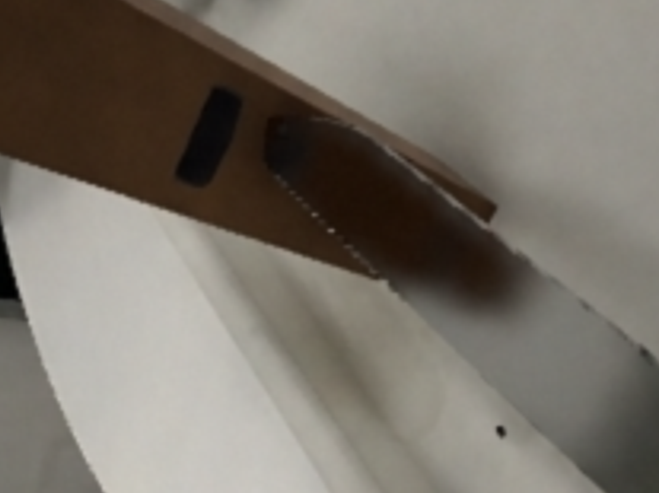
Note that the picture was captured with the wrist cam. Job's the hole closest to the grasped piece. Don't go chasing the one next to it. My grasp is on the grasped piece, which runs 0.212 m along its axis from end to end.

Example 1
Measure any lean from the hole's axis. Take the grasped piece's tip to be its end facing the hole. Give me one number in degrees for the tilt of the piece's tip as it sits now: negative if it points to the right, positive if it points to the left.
+2°
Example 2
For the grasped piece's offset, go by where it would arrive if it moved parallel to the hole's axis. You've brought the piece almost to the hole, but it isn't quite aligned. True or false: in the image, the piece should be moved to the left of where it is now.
True
